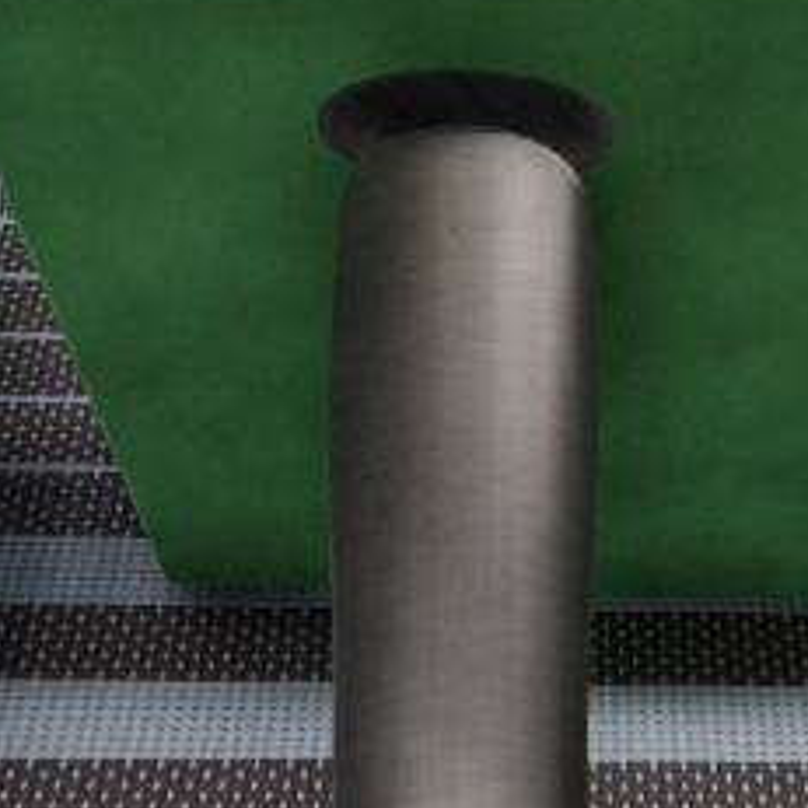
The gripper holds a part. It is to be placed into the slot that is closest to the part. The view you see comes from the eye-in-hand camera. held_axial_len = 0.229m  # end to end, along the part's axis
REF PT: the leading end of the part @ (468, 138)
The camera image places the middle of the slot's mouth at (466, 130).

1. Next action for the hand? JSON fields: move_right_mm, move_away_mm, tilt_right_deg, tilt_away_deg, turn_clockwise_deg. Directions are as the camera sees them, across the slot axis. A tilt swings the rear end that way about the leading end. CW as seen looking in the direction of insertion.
{"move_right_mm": -0.2, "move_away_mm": 0.7, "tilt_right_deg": -1, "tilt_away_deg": 1, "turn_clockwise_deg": 0}
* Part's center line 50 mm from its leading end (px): (456, 654)
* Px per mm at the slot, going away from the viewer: 11.1
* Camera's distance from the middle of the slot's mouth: 10.8 cm
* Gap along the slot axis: 2 mm
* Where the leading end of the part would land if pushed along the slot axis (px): (469, 123)
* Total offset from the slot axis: 1 mm
